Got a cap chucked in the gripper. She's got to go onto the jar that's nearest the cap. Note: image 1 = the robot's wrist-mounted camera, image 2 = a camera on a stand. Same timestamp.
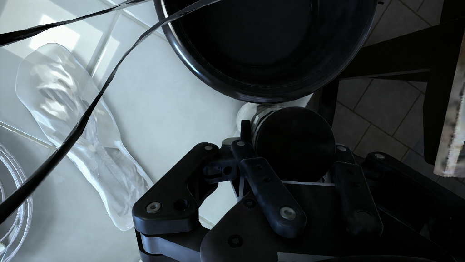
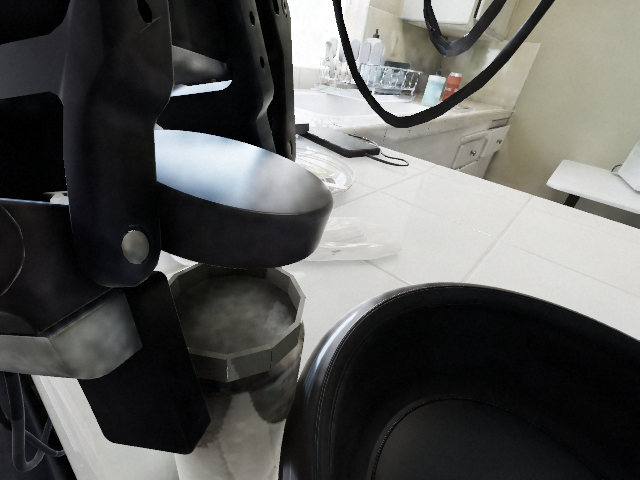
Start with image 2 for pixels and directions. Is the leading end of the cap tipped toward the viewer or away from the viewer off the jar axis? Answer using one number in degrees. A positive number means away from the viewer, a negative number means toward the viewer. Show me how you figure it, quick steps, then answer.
If it were straight, the cap would be seen about 63° from end-on
It's seen about 64° from end-on
Its rear end leans 64 - 63 = 1° away from the viewer, so its leading end points toward the viewer
Answer: -1
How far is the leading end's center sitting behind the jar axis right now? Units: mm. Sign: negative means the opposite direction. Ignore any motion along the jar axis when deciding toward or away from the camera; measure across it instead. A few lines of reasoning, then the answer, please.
Image 2: leading end at (227, 211), jar at (233, 297)
Image 1: leading end at (290, 145), jar at (279, 134)
Let g be the gap along the axis, d the offset away from image 2's camera, and s the offset to the right in image 2
s ≈ -1.2 mm
In image 2 it looks 19.6 mm out along the axis: 0.74 g + 0.67 d + 0.01 s = 19.6
In image 1 it looks 8.7 mm out along the axis: 0.36 g - 0.51 d - 0.78 s = 8.7
Solving: g = 24.6 mm, d = 2.1 mm
Answer: 2.1
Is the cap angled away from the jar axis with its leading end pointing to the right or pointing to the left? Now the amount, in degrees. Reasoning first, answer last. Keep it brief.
Leading end at (227, 211)
10 mm back along its center line: (235, 170)
If it were straight, that would be at (226, 168)
The difference has a component of 9.4 px to the right
At about 4.87 px/mm, that's 9.4 / 4.87 = 1.9 mm
Its rear end leans asin(1.9 / 10) = 11° that way, so its leading end points to the left
Answer: left, 11°
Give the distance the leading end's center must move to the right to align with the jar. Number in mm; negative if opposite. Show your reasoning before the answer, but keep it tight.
Leading end at (227, 211), jar at (233, 297)
Gap along the axis ≈ 24.6 mm
Pushed straight on, it lands at (228, 293)
Its miss has a component of 4.5 px to the left
Scale that way ≈ 3.9 px/mm
Offset = 4.5 / 3.9 = 1.2 mm
Answer: 1.2
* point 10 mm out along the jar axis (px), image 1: (284, 137)
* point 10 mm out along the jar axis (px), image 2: (233, 267)
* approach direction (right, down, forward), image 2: [-0.13, 0.85, 0.51]
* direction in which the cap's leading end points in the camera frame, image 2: [-0.31, 0.84, 0.44]
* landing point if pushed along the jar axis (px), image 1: (277, 137)
